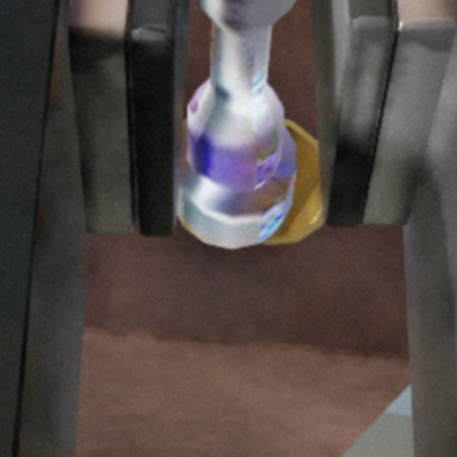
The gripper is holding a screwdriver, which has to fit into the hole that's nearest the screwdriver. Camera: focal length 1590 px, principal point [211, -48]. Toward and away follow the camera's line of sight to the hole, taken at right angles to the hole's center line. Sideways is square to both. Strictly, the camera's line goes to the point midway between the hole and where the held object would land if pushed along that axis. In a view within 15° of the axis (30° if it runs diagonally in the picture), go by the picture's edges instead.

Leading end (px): [231, 191]
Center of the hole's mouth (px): [264, 176]
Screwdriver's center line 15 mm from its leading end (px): [235, 109]
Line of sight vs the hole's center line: 31 deg
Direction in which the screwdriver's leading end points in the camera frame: [-0.01, 0.55, 0.83]
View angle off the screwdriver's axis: 25 deg
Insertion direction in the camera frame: [-0.23, 0.56, 0.79]
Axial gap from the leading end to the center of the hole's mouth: 14 mm
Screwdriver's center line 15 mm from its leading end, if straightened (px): [277, 106]
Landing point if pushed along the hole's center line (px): [194, 258]
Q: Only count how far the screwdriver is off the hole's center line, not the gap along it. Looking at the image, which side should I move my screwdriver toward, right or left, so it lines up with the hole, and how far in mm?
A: Right, 2 mm
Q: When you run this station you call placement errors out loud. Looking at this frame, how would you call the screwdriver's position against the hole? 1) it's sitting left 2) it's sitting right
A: 1
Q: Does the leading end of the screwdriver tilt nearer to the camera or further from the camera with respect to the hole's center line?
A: Further
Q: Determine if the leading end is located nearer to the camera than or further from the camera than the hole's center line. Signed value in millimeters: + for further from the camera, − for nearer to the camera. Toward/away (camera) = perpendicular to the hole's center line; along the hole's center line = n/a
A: -11
